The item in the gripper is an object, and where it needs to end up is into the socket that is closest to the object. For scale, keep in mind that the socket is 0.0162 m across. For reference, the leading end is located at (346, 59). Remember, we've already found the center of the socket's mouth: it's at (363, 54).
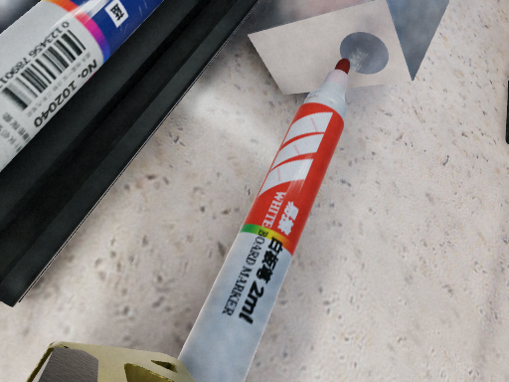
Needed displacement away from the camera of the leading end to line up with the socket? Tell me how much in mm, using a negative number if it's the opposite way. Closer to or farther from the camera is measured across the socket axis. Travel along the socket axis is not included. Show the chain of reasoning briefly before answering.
Leading end at (346, 59), socket at (363, 54)
Gap along the axis ≈ 1.5 mm
Pushed straight in, it lands at (347, 56)
Its miss has a component of 9.9 px away from the camera
Scale that way ≈ 2.44 px/mm
Offset = 9.9 / 2.44 = 4.1 mm
Final answer: -4.1

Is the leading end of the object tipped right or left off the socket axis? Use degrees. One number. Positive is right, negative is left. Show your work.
Leading end at (346, 59)
50 mm back along its center line: (291, 183)
If it were straight, that would be at (278, 176)
The difference has a component of 15.3 px right
At about 3.59 px/mm, that's 15.3 / 3.59 = 4.3 mm
Its tail end leans asin(4.3 / 50) = 5° that way, so its leading end points left
Final answer: -5
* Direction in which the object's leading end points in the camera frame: [0.40, -0.83, 0.39]
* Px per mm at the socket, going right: 3.1
